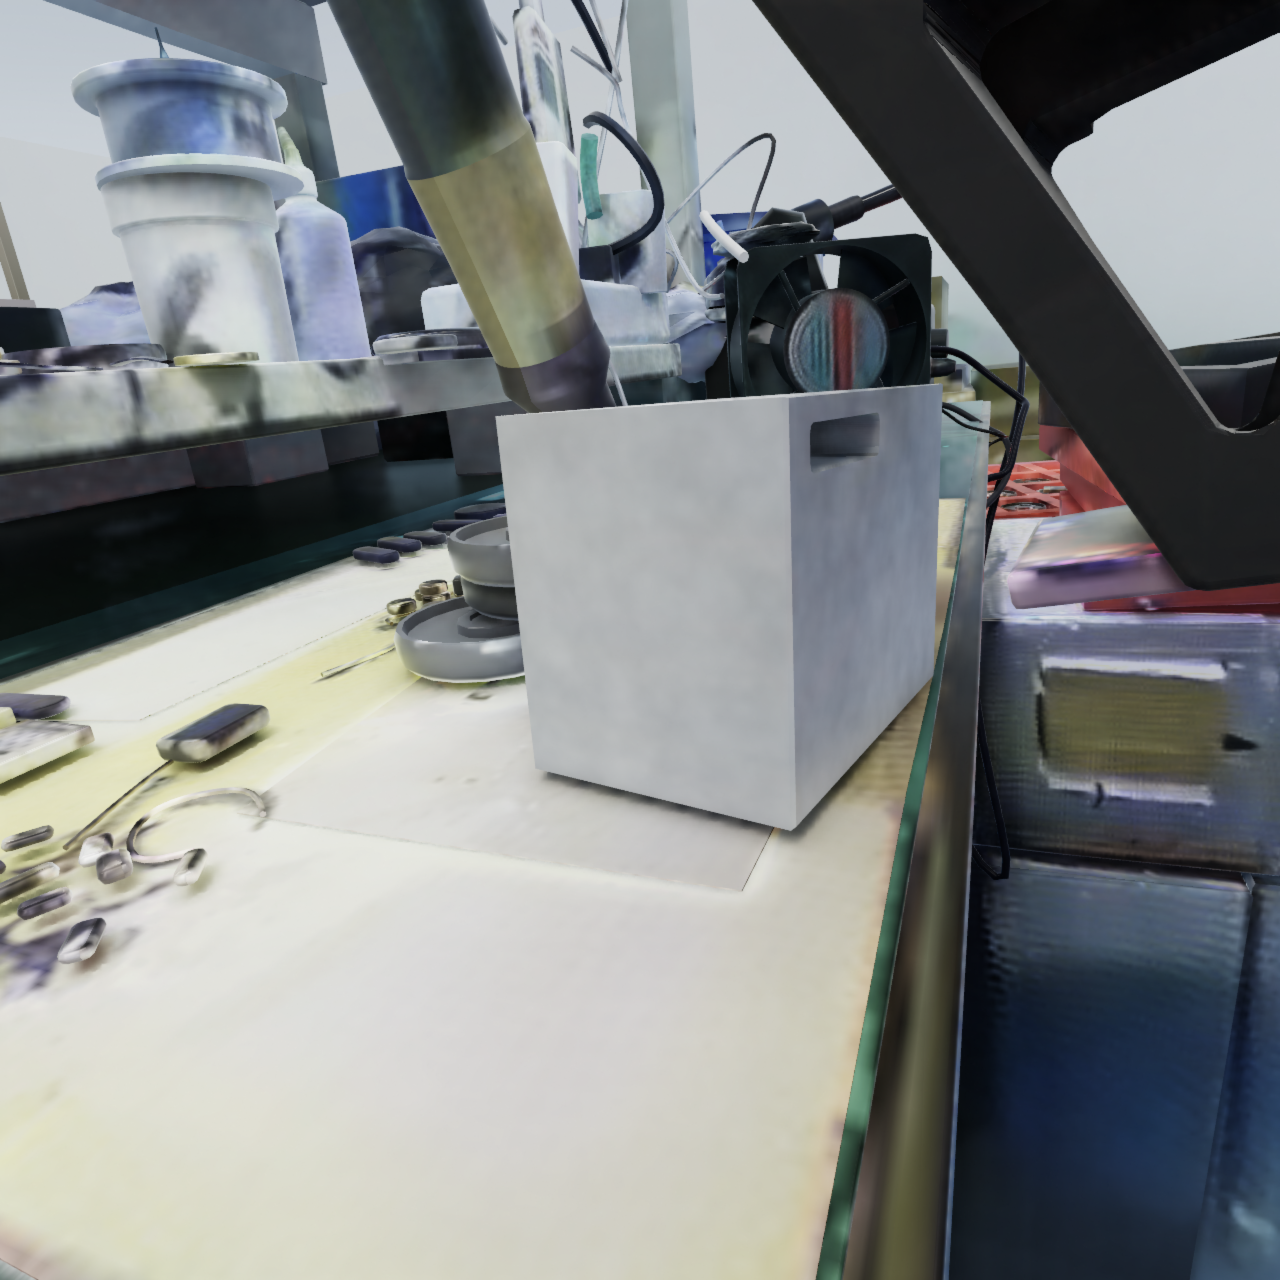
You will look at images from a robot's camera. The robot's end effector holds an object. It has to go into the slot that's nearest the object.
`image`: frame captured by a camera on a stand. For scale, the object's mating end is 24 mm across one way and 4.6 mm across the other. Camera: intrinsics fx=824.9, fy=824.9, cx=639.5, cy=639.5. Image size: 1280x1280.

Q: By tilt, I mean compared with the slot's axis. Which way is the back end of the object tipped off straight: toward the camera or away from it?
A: The back end is tipped toward the camera.
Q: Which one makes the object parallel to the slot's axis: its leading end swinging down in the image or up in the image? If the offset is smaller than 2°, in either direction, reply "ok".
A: Up
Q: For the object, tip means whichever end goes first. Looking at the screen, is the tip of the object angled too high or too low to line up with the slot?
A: Too low
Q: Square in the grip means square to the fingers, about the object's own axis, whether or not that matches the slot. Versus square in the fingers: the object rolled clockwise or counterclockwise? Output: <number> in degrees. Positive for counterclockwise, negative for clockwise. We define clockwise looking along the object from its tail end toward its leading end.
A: 10.6
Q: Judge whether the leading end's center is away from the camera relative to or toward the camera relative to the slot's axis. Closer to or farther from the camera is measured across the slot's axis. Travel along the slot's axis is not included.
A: Away
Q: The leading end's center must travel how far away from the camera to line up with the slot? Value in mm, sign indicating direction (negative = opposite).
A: -7.1
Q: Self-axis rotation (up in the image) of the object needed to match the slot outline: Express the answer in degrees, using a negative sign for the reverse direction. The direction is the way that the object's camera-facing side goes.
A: 7.6
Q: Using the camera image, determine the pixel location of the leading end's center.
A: (1024, 562)
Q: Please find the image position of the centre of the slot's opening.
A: (848, 440)
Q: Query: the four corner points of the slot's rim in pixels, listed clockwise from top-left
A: (809, 423), (879, 412), (879, 455), (810, 474)
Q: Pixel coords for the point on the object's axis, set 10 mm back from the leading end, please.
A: (1114, 549)
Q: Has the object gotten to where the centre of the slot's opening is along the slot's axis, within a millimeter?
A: No
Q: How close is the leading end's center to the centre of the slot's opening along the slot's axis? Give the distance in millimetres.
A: 21.3 mm
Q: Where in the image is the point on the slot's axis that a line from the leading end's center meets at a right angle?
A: (1025, 434)
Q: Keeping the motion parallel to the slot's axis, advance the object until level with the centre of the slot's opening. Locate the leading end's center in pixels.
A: (860, 554)
